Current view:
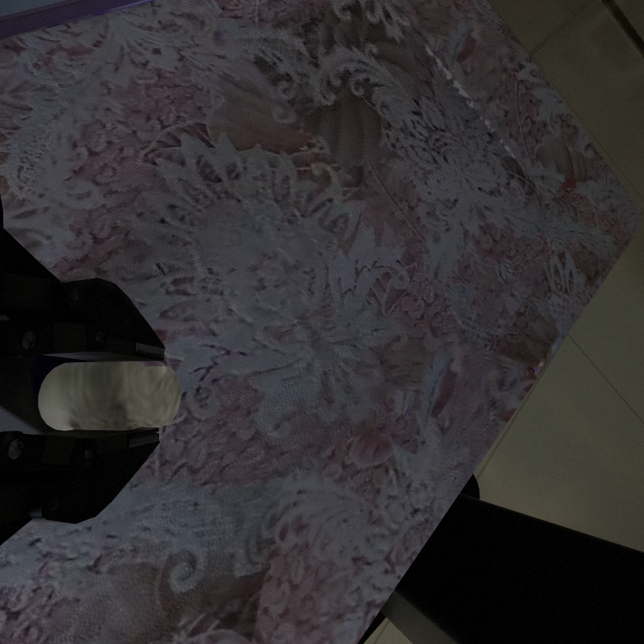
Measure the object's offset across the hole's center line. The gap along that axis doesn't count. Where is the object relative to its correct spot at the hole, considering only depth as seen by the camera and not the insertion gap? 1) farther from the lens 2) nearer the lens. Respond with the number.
2

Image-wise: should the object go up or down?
Up

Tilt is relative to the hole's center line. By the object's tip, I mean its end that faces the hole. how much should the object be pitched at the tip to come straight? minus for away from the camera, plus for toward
+6.7°

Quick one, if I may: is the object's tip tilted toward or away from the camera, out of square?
Away

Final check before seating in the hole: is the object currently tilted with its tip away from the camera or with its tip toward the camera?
It is tilted with its tip 6.7° away from the camera.
